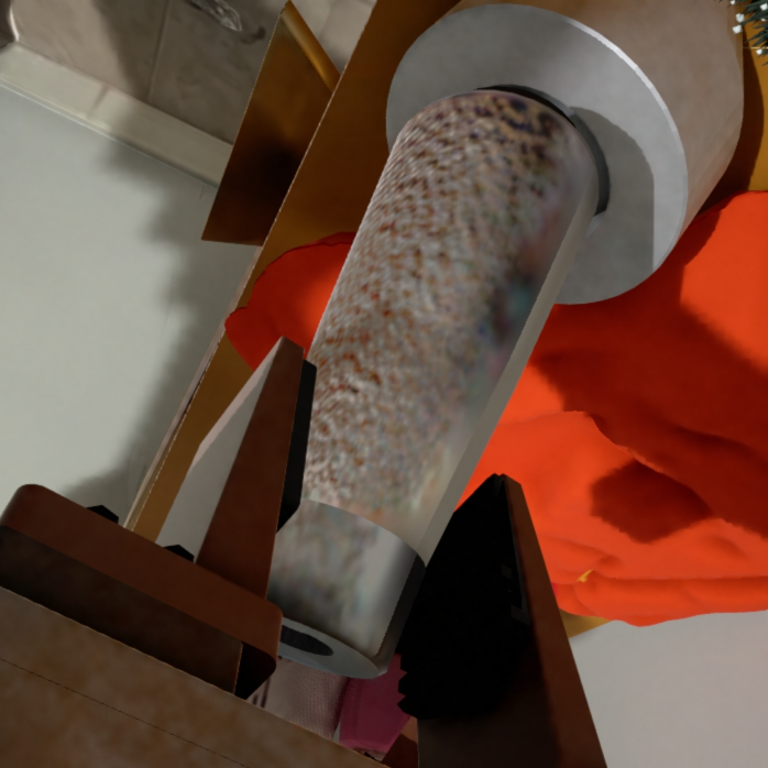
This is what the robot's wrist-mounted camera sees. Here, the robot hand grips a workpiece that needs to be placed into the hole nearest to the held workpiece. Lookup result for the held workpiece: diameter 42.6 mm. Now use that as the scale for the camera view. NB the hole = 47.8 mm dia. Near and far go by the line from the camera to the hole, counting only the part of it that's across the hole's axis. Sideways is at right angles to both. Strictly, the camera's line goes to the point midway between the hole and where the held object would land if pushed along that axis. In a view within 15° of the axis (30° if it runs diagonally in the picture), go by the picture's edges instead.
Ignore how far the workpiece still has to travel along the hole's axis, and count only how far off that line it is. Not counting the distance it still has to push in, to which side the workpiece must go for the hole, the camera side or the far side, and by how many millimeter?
To the far side, 30.9 mm.

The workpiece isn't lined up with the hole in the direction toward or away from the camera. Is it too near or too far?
Too near

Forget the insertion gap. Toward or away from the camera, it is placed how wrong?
Too much toward the camera

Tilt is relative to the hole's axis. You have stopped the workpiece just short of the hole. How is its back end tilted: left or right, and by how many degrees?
Right, 14°
